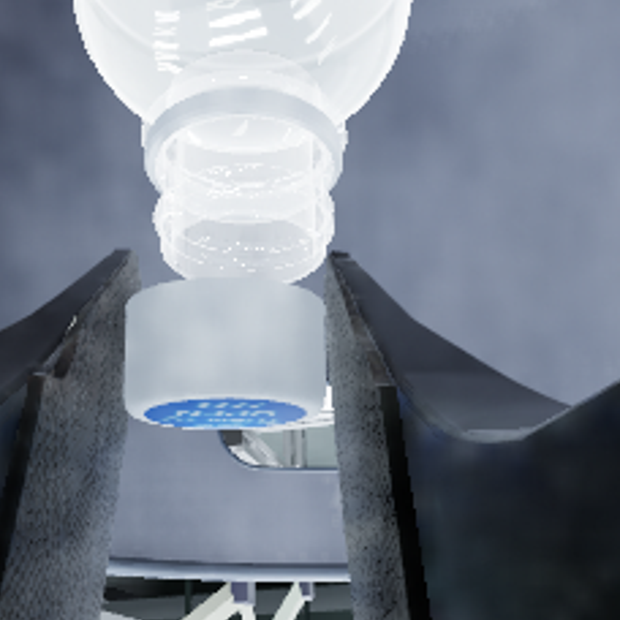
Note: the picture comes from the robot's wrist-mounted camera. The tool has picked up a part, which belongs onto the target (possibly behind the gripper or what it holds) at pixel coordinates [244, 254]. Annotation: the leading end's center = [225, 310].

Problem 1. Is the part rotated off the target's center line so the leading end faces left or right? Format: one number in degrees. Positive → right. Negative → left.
0
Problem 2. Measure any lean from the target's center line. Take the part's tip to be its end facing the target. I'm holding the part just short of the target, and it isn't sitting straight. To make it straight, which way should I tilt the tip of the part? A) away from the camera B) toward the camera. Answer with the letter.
A
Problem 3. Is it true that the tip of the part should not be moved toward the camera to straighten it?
Yes
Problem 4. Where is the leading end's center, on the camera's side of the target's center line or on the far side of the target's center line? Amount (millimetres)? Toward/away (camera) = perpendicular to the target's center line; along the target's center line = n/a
9 mm to the far side
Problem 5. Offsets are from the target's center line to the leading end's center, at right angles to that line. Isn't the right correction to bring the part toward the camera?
Yes
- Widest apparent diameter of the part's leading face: 199 px
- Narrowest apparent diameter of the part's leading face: 61 px
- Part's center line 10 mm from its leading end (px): [225, 372]
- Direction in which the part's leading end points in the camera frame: [-0.02, -0.94, 0.34]
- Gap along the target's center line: 5 mm
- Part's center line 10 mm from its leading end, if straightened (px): [225, 369]
